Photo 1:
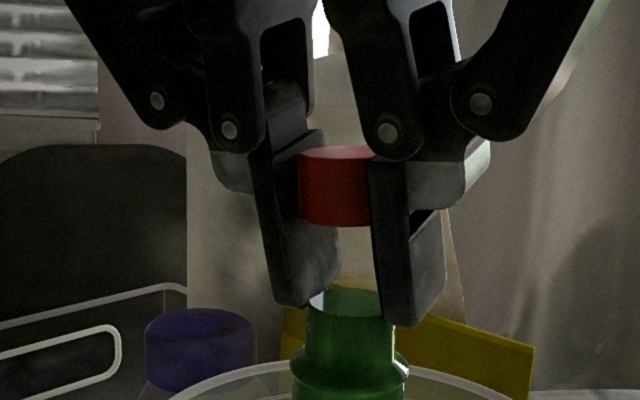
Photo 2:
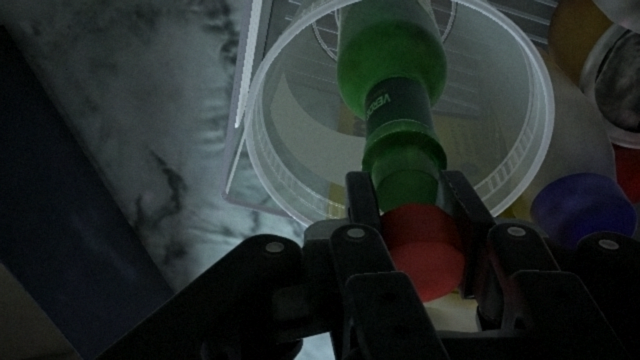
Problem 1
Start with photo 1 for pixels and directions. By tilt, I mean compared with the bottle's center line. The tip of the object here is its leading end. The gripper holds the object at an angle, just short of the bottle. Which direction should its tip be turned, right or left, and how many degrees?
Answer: Left, 4.5 degrees
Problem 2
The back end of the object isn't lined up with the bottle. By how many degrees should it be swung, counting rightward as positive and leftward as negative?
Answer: +4.5°
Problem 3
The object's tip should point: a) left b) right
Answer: a
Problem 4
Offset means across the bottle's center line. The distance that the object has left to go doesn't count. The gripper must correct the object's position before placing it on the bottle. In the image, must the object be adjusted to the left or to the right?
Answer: To the right
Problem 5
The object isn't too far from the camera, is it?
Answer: No, it isn't.
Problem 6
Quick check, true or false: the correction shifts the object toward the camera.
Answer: False
